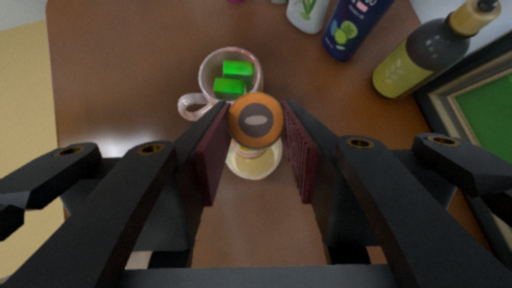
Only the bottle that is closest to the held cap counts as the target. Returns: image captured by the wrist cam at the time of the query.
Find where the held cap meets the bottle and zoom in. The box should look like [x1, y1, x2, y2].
[200, 70, 300, 170]
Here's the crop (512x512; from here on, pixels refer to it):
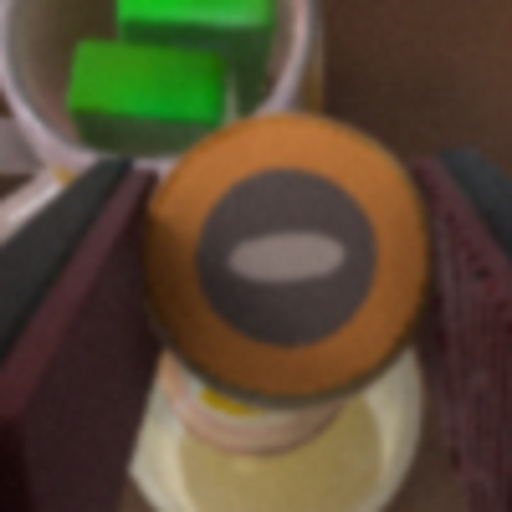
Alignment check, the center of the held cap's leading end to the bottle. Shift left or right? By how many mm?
6.8 mm left
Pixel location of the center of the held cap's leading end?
[288, 278]
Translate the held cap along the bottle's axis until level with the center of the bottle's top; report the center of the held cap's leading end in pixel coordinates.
[295, 367]
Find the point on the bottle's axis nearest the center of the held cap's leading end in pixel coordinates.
[231, 257]
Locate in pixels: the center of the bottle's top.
[255, 351]
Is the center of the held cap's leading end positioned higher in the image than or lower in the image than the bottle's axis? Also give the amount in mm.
2.7 mm lower
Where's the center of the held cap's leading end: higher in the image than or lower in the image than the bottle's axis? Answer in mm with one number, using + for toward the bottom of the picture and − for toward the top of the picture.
2.7
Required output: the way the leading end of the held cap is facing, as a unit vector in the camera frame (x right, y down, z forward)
[0.01, 0.06, 1.00]
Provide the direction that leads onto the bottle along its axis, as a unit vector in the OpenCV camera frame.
[0.02, 0.19, 0.98]
